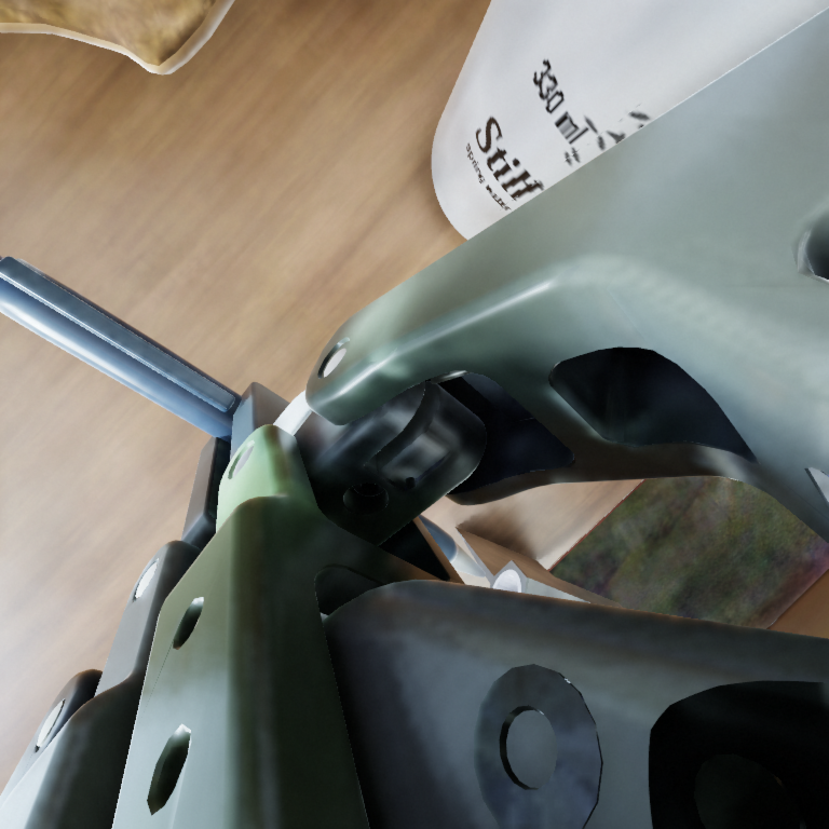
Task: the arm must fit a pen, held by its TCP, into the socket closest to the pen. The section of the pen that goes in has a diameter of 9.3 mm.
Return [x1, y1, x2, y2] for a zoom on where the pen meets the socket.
[400, 520, 550, 670]
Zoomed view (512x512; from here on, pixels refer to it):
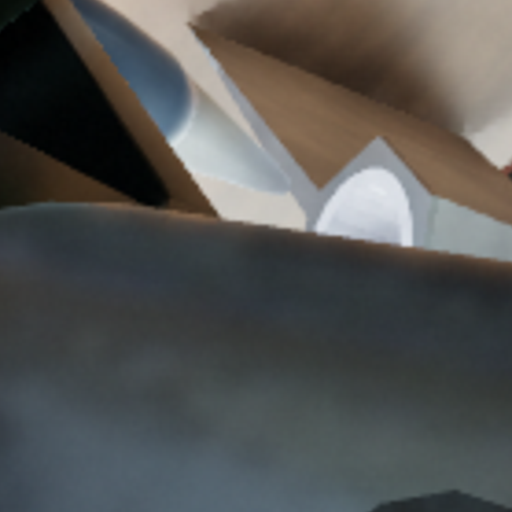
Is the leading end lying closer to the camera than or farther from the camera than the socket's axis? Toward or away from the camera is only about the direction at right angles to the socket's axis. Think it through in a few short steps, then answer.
Leading end at (287, 189), socket at (354, 264)
Gap along the axis ≈ 6.0 mm
Pushed straight in, it lands at (347, 212)
Its miss has a component of 21.4 px farther from the camera
Scale that way ≈ 6.27 px/mm
Offset = 21.4 / 6.27 = 3.4 mm
=> Farther
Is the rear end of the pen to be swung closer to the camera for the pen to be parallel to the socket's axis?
No
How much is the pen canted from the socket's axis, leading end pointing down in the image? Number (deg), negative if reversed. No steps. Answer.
+7
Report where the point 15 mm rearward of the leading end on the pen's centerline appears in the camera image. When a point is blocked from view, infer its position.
(165, 114)
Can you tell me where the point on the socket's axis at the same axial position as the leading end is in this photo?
(293, 240)
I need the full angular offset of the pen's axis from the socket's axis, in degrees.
17°
